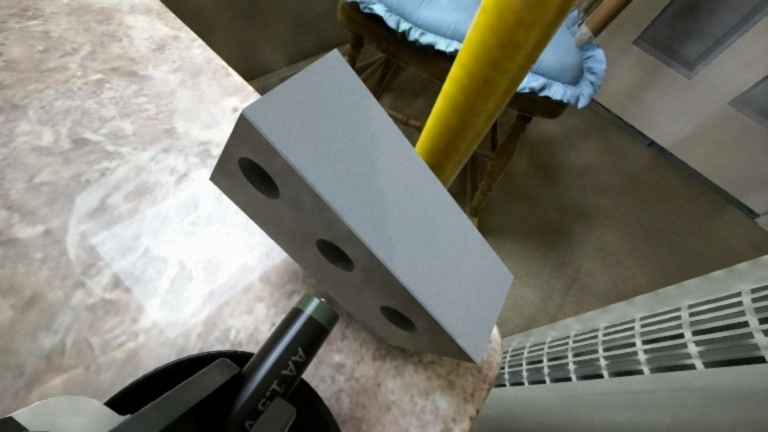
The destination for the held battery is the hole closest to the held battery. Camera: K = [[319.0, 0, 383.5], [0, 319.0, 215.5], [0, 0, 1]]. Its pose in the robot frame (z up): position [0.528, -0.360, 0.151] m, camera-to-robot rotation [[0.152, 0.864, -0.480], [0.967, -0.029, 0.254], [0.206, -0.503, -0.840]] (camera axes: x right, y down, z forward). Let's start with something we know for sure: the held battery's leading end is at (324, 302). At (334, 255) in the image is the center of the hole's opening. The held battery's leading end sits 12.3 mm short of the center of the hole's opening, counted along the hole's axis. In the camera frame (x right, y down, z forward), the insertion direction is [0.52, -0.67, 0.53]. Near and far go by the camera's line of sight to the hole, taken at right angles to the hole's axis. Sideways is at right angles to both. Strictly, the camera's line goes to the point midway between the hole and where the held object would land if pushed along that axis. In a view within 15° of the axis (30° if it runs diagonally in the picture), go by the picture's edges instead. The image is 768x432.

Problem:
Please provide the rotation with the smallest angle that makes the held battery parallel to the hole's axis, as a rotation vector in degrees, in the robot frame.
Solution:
[-1, -1, -1]
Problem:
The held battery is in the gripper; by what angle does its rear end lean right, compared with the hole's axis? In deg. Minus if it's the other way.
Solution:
+2
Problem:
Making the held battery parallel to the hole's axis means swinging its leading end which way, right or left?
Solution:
Right
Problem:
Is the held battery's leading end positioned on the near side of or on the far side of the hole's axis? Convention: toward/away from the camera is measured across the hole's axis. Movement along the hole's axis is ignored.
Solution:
Far side
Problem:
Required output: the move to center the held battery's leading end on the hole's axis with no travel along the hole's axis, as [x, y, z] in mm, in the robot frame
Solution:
[-3.7, -4.2, 6.0]
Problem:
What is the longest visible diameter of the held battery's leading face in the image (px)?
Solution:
45 px
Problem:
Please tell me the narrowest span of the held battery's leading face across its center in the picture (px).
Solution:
10 px
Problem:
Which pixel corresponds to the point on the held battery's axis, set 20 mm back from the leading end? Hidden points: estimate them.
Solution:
(281, 361)
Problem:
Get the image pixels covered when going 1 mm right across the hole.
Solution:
3.1
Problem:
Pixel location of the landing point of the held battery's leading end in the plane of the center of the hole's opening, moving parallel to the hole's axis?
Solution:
(347, 272)
